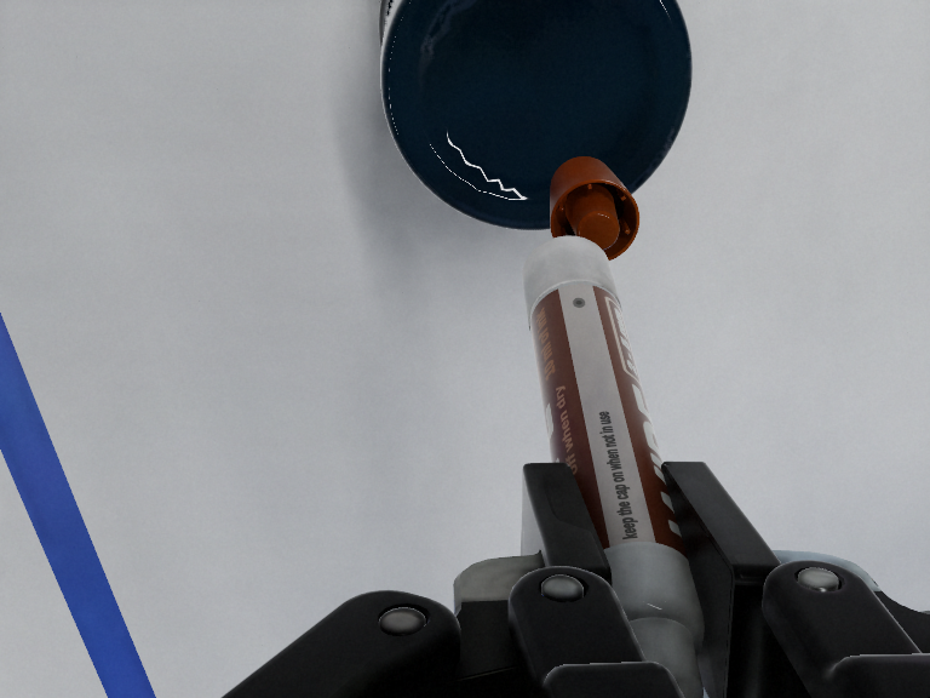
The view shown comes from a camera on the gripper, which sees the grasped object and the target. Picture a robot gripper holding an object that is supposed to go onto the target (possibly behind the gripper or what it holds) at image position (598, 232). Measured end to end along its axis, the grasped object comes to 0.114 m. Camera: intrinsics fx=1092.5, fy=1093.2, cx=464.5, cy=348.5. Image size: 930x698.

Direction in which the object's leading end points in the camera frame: [-0.04, -0.60, 0.80]
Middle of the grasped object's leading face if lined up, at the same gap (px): (602, 242)
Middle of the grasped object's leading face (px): (565, 273)
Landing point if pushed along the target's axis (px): (562, 262)
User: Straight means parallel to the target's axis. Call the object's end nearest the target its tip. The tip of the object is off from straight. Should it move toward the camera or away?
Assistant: away
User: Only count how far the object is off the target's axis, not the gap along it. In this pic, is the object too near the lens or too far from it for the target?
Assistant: Too far
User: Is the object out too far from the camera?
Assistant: Yes
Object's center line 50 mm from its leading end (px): (601, 438)
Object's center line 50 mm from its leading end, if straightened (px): (597, 394)
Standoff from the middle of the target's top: 6 mm
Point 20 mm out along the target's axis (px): (612, 270)
